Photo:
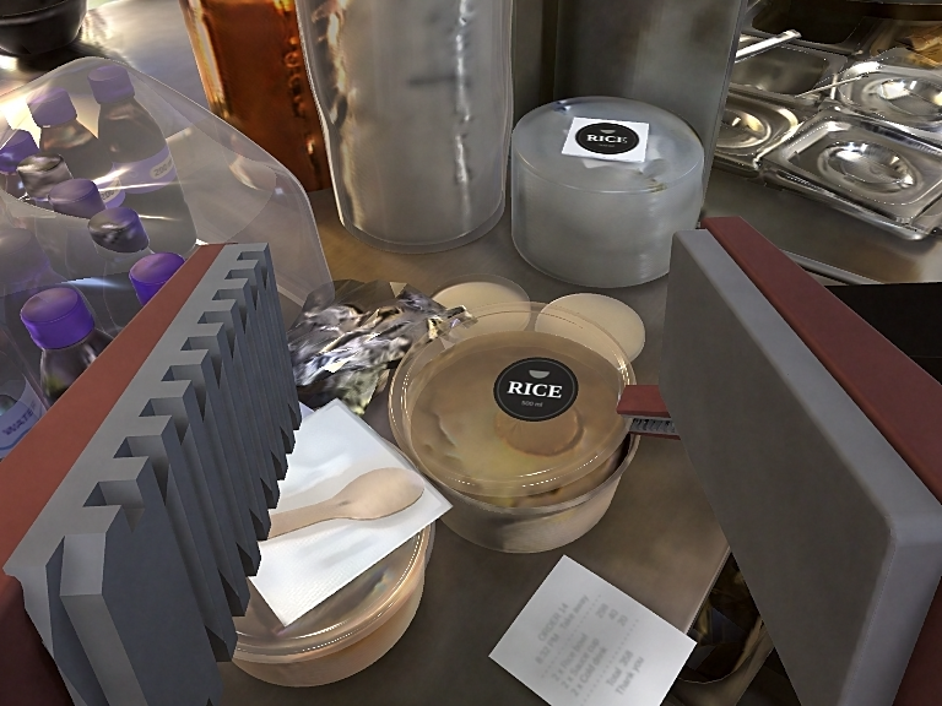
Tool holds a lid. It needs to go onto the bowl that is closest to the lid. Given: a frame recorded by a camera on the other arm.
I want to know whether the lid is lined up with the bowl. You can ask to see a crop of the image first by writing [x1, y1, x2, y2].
[270, 150, 750, 630]
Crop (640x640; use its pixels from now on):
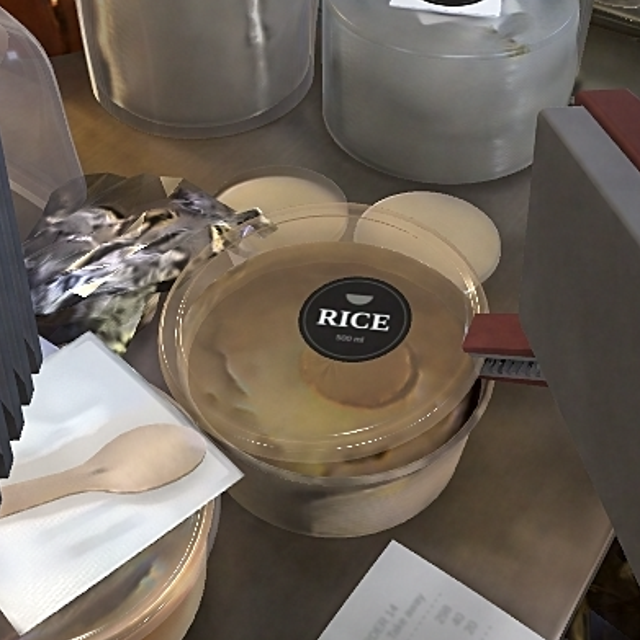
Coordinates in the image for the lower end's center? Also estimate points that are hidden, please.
(321, 321)
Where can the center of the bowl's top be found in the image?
(334, 347)
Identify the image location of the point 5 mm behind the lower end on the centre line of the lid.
(320, 314)
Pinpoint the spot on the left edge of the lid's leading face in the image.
(159, 327)
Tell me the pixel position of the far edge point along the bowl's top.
(335, 239)
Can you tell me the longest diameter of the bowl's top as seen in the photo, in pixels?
320
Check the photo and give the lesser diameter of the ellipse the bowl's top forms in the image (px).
241
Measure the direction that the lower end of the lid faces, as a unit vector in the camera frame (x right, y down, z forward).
[0.12, 0.69, 0.72]
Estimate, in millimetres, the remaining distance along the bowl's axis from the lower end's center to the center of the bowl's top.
10.5 mm
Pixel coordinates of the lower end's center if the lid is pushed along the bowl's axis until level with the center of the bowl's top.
(320, 336)
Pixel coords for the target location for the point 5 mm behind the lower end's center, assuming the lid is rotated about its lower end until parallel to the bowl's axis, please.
(321, 313)
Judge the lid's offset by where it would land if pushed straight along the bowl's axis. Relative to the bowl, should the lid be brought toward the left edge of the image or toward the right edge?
It should be brought toward the right edge.
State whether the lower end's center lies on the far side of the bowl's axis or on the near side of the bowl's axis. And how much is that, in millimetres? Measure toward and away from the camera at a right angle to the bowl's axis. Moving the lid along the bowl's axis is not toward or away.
6.1 mm to the far side
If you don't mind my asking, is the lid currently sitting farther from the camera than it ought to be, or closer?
farther
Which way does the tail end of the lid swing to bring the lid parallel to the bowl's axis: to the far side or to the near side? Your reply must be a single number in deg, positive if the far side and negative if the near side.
2
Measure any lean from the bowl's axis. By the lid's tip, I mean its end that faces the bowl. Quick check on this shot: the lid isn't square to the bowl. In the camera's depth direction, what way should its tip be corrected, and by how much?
Toward the camera, 2°
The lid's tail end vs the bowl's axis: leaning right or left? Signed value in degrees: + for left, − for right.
6
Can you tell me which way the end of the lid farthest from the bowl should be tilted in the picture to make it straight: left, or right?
Right
